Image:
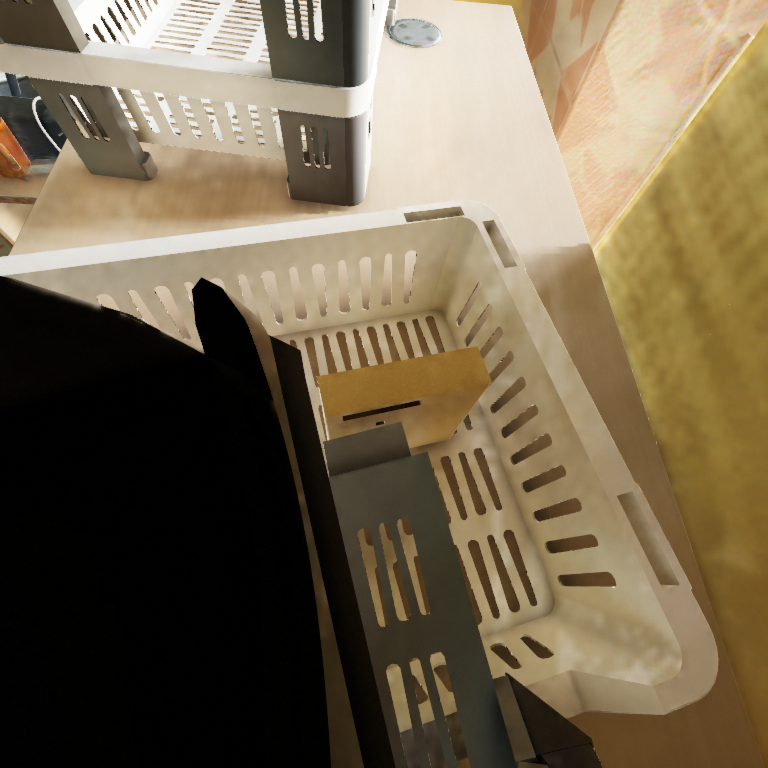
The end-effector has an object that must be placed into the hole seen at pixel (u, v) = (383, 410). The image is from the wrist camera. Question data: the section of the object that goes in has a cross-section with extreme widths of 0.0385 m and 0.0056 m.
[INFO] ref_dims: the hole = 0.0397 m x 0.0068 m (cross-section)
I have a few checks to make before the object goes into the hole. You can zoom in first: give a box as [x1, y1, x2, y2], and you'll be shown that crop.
[140, 328, 580, 768]
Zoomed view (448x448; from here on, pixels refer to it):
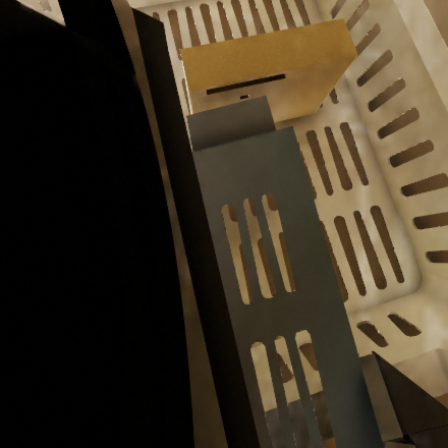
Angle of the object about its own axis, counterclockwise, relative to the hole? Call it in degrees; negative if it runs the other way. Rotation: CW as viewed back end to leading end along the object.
9
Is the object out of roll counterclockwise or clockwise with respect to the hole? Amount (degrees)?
9° counterclockwise
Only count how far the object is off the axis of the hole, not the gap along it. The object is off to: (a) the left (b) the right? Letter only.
a
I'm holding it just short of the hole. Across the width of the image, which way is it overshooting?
To the left.
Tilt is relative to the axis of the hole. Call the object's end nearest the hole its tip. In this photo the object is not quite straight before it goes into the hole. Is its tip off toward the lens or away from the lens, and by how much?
Toward the lens, 3°
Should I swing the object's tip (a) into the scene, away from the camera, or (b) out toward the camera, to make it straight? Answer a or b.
a
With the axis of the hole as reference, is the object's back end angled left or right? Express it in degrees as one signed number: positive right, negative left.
-1
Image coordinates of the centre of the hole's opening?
(247, 83)
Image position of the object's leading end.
(227, 106)
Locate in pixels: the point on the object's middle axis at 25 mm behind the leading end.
(239, 160)
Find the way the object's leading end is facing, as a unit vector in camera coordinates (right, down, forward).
[-0.24, -0.91, 0.35]
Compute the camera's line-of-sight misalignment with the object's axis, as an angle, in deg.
76
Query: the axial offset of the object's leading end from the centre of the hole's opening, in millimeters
9
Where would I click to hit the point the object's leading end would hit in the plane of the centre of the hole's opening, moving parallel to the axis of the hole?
(223, 90)
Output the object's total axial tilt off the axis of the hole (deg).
3
